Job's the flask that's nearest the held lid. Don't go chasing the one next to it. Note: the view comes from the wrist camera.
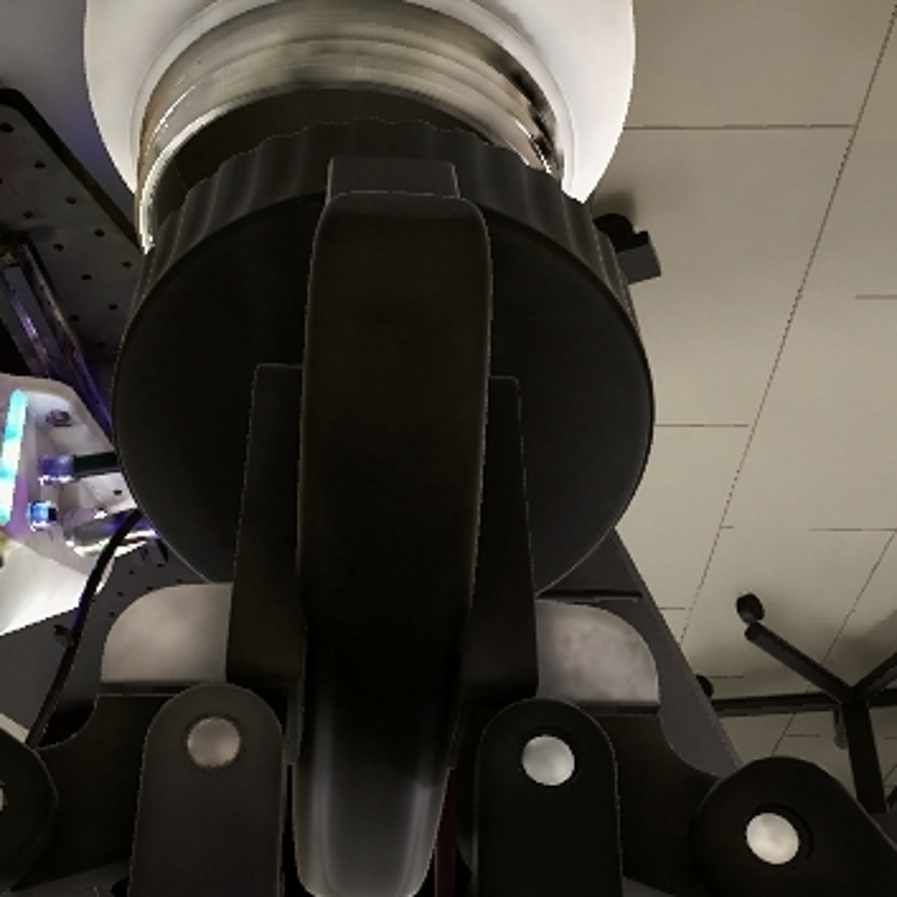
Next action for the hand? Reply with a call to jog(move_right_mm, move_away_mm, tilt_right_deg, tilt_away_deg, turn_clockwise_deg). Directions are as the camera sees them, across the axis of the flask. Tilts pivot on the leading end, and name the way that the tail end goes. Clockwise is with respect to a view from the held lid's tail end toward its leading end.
jog(-6.1, 0.4, 0, 19, 0)
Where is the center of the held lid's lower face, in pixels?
[381, 350]
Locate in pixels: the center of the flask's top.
[346, 245]
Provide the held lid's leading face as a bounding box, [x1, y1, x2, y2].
[134, 115, 633, 541]
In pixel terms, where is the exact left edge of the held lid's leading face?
[133, 334]
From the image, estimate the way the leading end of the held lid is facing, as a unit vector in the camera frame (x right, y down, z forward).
[0.03, -0.57, 0.82]
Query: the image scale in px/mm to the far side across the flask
4.7
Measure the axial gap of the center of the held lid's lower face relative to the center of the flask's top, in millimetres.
20 mm
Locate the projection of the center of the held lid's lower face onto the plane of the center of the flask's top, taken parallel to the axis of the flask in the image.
[386, 246]
